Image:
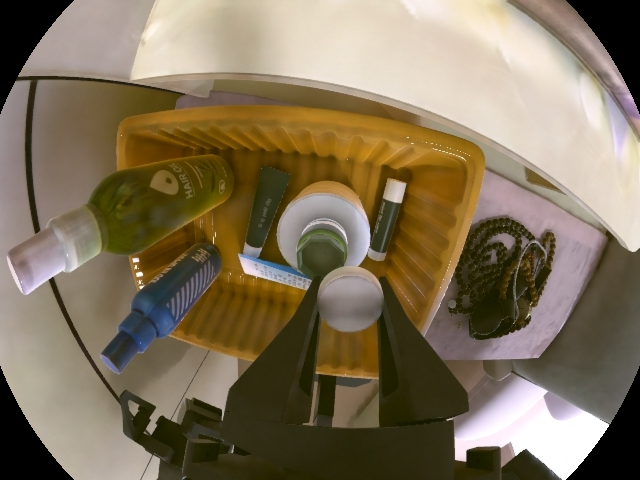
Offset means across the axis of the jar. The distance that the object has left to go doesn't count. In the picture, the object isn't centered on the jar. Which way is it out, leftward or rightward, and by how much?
Rightward, 16.5 mm
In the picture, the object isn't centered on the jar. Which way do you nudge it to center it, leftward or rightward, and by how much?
Leftward, 16.5 mm
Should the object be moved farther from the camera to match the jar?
No
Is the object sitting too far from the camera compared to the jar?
Yes
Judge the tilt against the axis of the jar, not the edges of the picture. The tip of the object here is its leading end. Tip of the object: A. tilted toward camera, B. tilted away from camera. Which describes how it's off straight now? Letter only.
B
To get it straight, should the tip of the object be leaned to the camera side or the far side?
Lean it 11° to the camera side.
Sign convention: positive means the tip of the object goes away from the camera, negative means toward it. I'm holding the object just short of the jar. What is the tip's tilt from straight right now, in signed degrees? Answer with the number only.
11
